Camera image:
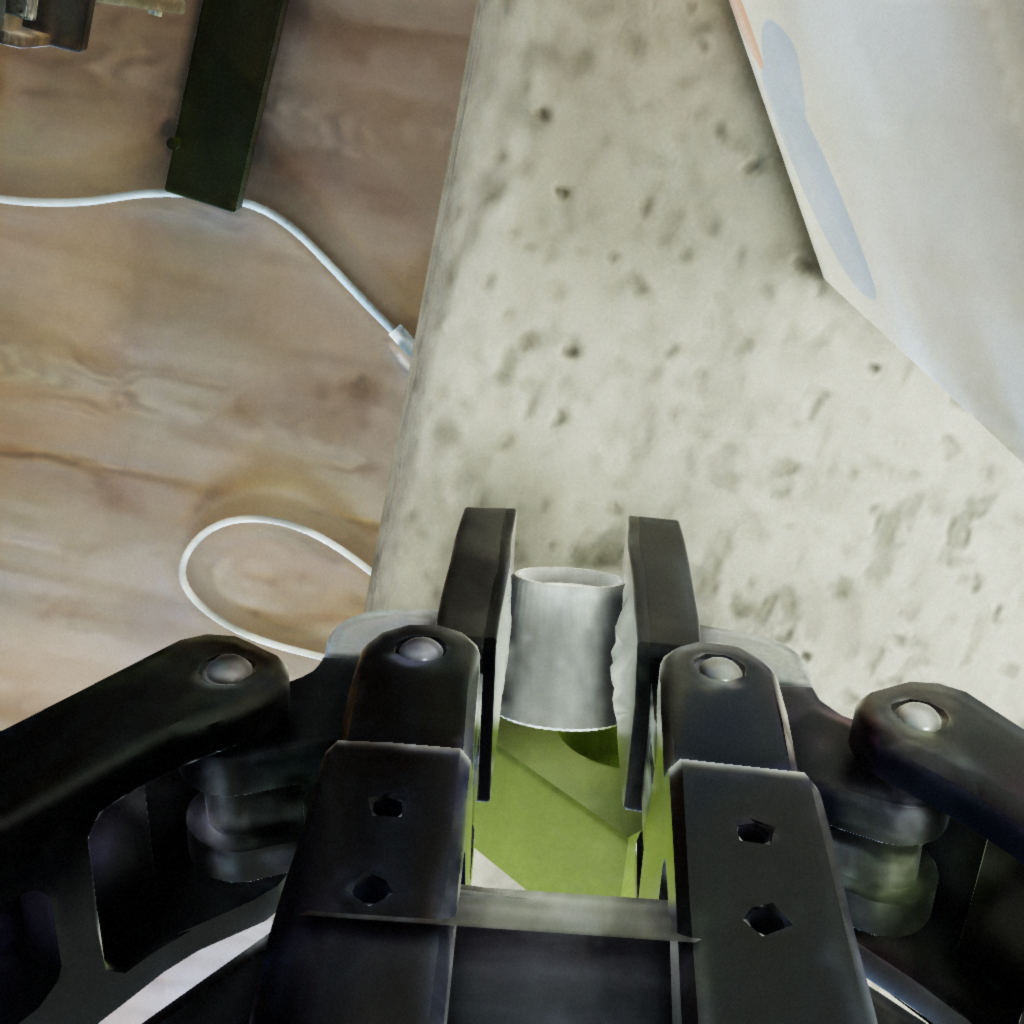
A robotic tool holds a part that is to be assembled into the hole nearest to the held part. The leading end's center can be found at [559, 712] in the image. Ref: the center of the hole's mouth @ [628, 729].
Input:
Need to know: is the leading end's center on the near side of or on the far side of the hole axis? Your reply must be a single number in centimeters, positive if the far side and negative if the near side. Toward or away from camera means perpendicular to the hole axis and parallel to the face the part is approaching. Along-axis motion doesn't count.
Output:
-1.1
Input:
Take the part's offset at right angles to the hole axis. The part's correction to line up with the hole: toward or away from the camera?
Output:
Away
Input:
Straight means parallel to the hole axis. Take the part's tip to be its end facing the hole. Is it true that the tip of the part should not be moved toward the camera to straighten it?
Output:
Yes
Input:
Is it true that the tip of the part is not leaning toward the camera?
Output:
No
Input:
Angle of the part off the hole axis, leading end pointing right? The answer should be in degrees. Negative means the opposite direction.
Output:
+2.7
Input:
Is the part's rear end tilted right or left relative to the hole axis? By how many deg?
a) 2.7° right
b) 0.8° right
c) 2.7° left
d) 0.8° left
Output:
c
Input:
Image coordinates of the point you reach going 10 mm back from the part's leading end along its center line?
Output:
[564, 637]
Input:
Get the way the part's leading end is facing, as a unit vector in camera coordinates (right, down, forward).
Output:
[-0.06, 0.99, 0.12]
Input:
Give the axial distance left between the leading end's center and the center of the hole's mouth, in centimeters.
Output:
0.8
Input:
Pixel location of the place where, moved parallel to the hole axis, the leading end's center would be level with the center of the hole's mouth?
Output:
[554, 763]
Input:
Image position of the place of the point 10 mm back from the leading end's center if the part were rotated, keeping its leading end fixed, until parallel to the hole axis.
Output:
[566, 644]
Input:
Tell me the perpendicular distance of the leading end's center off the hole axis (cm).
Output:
1.4
